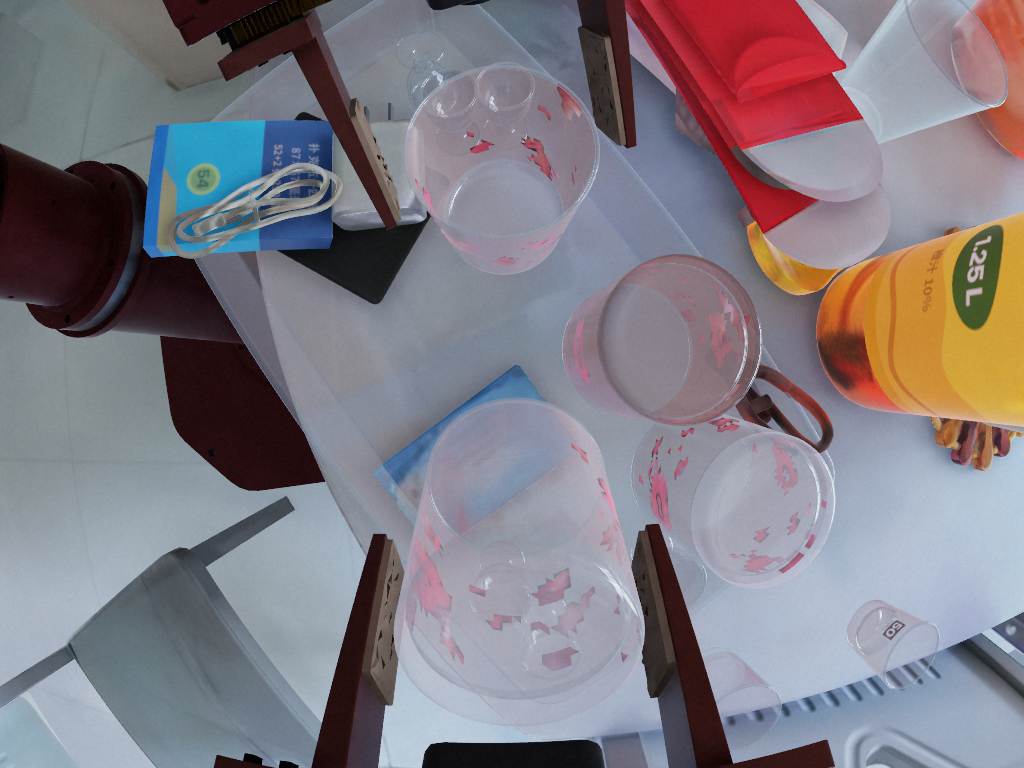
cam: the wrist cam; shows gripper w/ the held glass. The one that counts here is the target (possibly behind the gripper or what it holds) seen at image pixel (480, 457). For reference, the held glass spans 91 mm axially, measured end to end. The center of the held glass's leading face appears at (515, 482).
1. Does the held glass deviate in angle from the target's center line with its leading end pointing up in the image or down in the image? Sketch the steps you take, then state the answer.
Leading end at (515, 482)
50 mm back along its center line: (518, 558)
If it were straight, that would be at (517, 518)
The difference has a component of 41.0 px down in the image
At about 3.26 px/mm, that's 41.0 / 3.26 = 12.6 mm
Its tail end leans asin(12.6 / 50) = 15° that way, so its leading end points up in the image
So: Up
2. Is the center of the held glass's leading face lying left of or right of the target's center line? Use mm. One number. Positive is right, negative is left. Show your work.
Leading end at (515, 482), target at (480, 457)
Gap along the axis ≈ 61.0 mm
Pushed straight on, it lands at (514, 457)
Its miss has a component of 34.2 px right
Scale that way ≈ 2.03 px/mm
Offset = 34.2 / 2.03 = 16.8 mm
So: 16.8
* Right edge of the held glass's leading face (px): (604, 481)
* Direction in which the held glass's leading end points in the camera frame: [-0.01, -0.27, 0.96]
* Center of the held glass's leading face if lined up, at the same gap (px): (471, 483)
